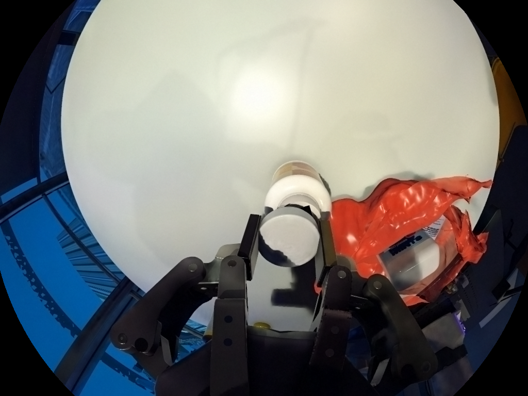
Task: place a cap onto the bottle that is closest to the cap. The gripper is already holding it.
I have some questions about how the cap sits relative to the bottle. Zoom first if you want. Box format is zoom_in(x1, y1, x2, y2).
zoom_in(220, 170, 340, 290)
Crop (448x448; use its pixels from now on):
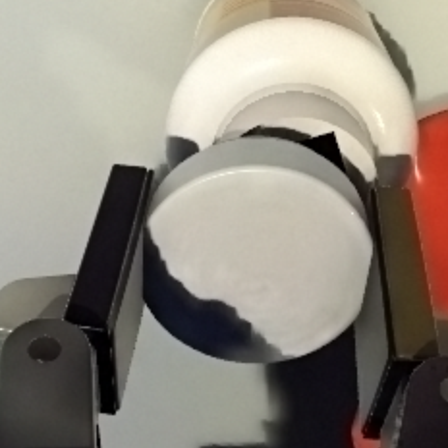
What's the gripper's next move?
Move the cap 7 mm right and 3 mm towards the camera. Then guide it straight on.
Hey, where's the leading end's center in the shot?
(256, 226)
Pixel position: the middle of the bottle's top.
(294, 195)
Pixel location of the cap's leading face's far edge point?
(257, 305)
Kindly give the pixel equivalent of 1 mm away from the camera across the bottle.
4.7
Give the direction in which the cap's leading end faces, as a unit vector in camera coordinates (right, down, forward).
[0.13, -0.36, 0.92]
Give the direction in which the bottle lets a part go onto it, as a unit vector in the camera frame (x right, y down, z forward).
[0.14, -0.37, 0.92]
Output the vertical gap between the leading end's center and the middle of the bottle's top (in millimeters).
6 mm
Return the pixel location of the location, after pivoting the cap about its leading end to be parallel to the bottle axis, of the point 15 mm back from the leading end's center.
(254, 274)
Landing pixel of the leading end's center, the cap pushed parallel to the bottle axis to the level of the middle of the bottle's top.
(257, 210)
